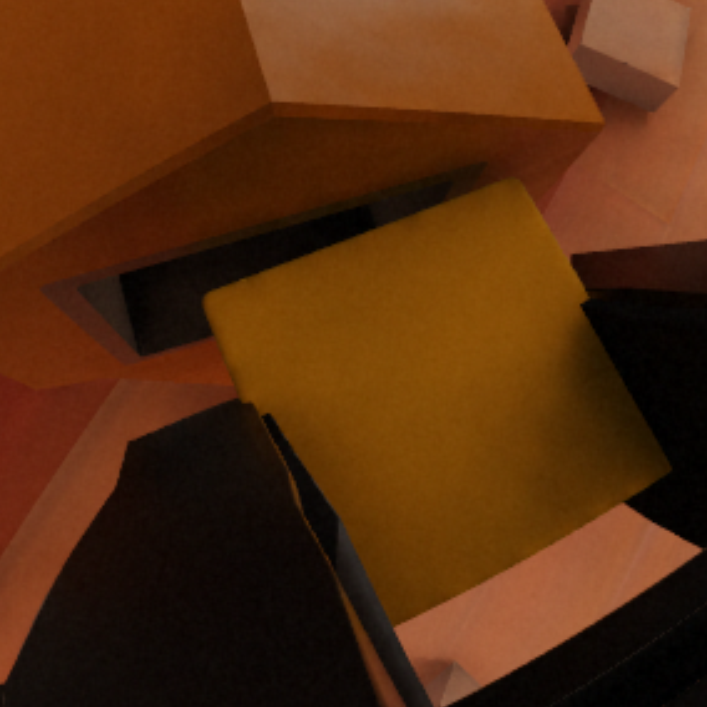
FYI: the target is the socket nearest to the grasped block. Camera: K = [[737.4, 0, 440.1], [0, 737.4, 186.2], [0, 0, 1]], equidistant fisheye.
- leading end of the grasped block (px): [356, 291]
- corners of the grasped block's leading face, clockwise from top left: [197, 292], [518, 170], [458, 289], [232, 382]
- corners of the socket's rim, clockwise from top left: [74, 287], [456, 178], [394, 280], [141, 357]
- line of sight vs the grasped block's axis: 72 deg
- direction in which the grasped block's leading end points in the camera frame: [-0.45, -0.81, 0.37]
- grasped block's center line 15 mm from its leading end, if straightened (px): [409, 433]
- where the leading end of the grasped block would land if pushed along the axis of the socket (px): [342, 252]
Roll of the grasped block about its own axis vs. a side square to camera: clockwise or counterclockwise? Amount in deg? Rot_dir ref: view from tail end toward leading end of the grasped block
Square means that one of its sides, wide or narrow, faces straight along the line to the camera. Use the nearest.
12 deg clockwise
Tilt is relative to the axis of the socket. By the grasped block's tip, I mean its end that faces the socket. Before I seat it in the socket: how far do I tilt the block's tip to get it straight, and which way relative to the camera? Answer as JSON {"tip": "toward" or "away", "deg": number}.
{"tip": "toward", "deg": 6}
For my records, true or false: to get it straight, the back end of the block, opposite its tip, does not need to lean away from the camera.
False
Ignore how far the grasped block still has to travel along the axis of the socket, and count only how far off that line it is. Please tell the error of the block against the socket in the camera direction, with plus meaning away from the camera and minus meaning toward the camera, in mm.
-3.0 mm
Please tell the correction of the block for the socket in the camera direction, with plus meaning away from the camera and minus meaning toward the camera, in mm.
+3.0 mm
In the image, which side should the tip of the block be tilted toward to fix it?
Right
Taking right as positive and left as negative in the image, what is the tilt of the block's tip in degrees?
-5°
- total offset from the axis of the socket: 8.6 mm
